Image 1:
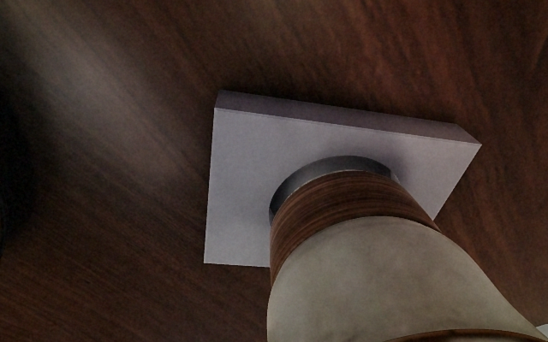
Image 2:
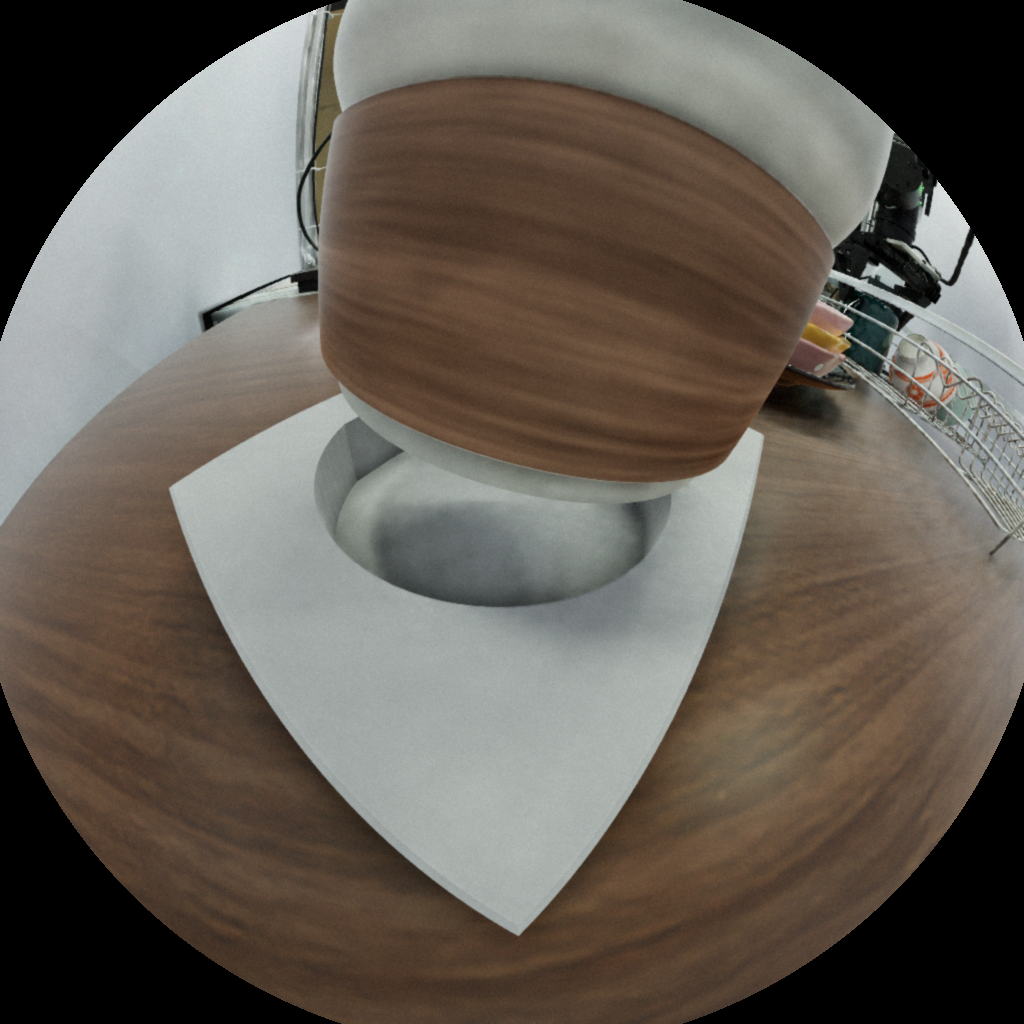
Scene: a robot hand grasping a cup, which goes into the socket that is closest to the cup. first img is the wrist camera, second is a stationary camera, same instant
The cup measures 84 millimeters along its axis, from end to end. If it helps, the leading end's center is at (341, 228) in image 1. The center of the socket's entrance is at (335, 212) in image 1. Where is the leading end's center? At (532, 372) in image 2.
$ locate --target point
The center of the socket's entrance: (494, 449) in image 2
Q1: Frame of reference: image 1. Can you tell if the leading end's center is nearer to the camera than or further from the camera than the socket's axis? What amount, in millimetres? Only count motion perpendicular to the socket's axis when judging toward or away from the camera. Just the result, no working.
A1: 6 mm nearer

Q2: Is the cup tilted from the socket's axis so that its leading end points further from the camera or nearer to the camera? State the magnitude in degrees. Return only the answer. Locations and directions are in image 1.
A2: 8° further

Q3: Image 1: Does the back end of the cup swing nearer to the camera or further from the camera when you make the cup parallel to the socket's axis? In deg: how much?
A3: 8° further

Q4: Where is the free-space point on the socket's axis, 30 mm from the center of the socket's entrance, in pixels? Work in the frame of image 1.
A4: (350, 257)

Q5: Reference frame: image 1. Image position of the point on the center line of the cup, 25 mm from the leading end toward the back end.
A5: (355, 266)

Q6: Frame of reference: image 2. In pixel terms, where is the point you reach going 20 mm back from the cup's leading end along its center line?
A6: (563, 263)

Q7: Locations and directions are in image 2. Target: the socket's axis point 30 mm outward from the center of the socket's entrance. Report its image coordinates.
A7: (504, 298)

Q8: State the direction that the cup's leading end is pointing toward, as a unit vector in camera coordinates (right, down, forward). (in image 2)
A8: [-0.21, 0.67, 0.71]

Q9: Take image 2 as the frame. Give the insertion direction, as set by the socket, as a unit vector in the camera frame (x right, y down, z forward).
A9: [-0.07, 0.72, 0.69]

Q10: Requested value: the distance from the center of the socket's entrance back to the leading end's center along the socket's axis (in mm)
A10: 17

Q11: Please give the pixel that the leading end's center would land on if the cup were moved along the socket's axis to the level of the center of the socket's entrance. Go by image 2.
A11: (523, 453)

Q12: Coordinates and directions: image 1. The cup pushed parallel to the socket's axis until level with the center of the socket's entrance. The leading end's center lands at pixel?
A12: (333, 204)
